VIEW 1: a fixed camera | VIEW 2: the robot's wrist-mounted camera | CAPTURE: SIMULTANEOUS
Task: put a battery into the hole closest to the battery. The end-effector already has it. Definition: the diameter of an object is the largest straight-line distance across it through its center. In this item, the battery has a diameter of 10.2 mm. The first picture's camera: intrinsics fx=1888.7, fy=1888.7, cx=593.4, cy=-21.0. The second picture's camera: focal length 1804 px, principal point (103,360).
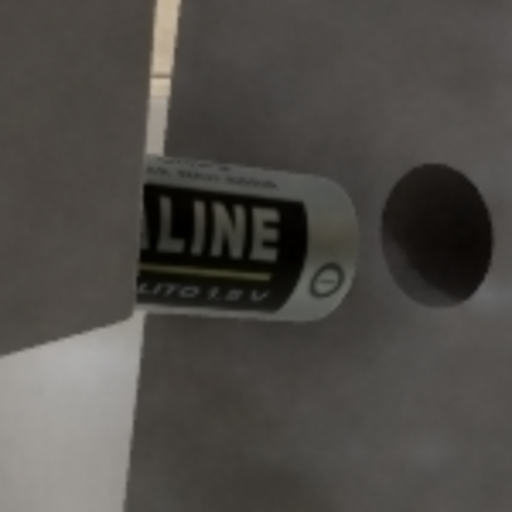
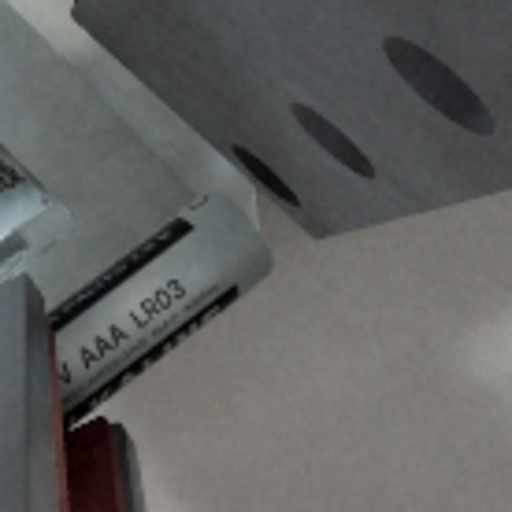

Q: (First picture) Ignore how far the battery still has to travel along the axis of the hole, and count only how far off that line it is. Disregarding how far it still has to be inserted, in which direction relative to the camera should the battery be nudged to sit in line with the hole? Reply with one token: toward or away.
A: toward
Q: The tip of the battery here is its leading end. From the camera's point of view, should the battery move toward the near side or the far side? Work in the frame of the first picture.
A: Toward the near side.
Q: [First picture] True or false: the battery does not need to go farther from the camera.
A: True
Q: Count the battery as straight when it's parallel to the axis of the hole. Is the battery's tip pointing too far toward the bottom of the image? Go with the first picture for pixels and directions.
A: Yes
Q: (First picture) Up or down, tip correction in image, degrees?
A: Up 11°
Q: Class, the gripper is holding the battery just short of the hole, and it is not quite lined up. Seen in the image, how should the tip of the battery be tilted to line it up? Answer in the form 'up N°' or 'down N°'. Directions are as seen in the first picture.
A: up 11°
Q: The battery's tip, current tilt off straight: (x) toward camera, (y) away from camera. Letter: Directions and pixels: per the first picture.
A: x
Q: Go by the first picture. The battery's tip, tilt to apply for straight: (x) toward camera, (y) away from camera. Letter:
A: y
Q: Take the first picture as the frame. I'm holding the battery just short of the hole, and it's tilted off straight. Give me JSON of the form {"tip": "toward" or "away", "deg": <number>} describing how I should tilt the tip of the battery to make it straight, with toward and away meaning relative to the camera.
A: {"tip": "away", "deg": 8}
